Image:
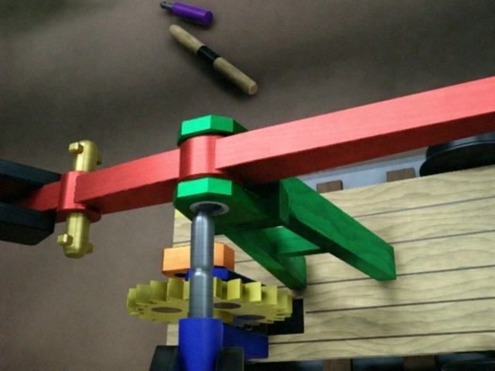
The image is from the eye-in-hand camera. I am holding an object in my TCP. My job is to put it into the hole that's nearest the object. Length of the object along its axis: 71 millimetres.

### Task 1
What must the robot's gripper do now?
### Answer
Swing the object's back end 6° nearer to the camera, pivoting on its leading end. Shift the object 1.9 mm to the right. Then slide it straight in.
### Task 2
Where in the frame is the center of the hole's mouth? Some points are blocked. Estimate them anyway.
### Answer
(209, 208)
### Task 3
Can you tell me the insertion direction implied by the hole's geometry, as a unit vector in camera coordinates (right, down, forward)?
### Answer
[0.01, -0.92, 0.39]
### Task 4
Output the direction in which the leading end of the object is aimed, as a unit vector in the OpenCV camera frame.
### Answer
[0.00, -0.96, 0.29]
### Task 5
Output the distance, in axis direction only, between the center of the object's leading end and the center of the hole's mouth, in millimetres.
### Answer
1.2 mm
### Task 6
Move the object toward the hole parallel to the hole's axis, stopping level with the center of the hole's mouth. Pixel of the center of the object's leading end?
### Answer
(203, 208)
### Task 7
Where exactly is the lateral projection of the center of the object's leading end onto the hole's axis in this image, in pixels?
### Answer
(209, 212)
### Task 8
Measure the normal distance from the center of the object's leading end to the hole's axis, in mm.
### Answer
1.9 mm
